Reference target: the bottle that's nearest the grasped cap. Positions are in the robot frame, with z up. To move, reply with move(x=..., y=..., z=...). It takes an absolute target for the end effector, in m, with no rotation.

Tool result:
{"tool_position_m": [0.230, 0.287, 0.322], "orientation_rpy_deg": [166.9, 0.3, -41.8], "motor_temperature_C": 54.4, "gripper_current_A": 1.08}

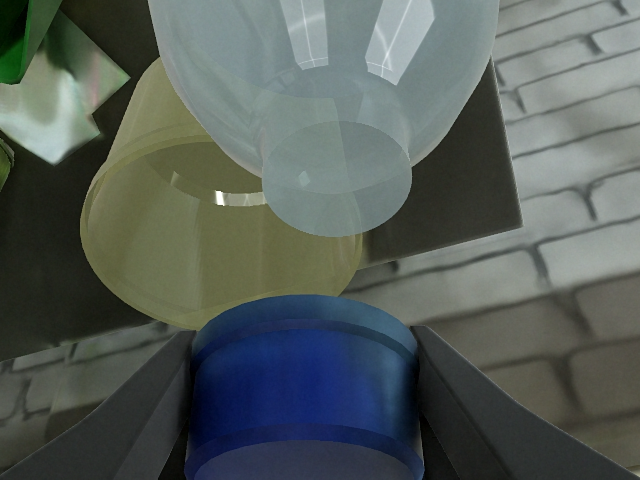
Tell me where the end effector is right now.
[0.230, 0.287, 0.322]
